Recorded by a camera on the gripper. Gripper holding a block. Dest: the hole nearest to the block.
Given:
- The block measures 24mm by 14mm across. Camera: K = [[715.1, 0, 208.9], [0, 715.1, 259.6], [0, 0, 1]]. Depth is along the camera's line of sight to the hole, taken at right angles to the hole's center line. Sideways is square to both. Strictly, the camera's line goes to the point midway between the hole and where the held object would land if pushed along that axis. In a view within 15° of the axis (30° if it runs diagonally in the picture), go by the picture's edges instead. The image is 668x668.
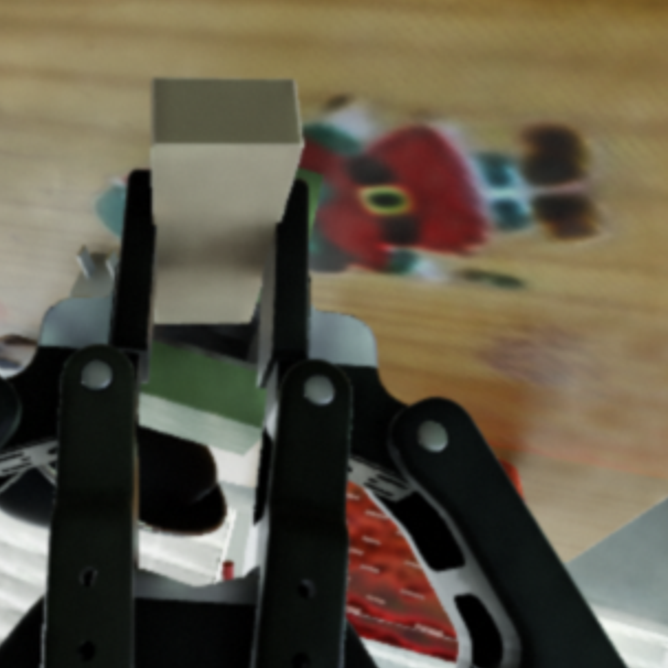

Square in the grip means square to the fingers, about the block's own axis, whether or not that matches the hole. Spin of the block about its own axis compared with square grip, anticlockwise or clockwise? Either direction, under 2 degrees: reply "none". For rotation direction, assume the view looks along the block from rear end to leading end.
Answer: Anticlockwise
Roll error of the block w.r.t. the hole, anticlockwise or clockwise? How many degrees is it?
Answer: 17 degrees anticlockwise
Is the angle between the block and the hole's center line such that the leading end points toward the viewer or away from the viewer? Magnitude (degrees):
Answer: 2 degrees away
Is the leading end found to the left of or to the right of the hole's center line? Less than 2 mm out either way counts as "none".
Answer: Left
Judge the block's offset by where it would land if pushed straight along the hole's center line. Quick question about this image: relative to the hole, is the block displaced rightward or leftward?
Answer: It's displaced leftward.
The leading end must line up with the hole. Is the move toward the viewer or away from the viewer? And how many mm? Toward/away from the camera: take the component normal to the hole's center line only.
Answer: 1 mm toward
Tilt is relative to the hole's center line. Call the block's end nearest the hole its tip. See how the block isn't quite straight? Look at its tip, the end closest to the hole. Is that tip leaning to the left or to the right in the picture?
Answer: Right
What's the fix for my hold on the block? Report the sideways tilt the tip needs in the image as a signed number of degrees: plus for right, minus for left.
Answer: -6°
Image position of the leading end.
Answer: (201,298)
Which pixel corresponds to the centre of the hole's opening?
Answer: (217,323)
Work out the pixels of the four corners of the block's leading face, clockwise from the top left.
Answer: (154,274), (247,273), (250,323), (154,325)
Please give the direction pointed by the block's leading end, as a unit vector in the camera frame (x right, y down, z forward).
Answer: [-0.06, 0.45, 0.89]
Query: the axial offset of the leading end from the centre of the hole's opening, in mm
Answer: 9
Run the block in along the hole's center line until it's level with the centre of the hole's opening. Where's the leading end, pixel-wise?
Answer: (196,312)
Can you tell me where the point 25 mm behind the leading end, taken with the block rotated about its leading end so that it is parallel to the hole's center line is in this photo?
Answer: (219,253)
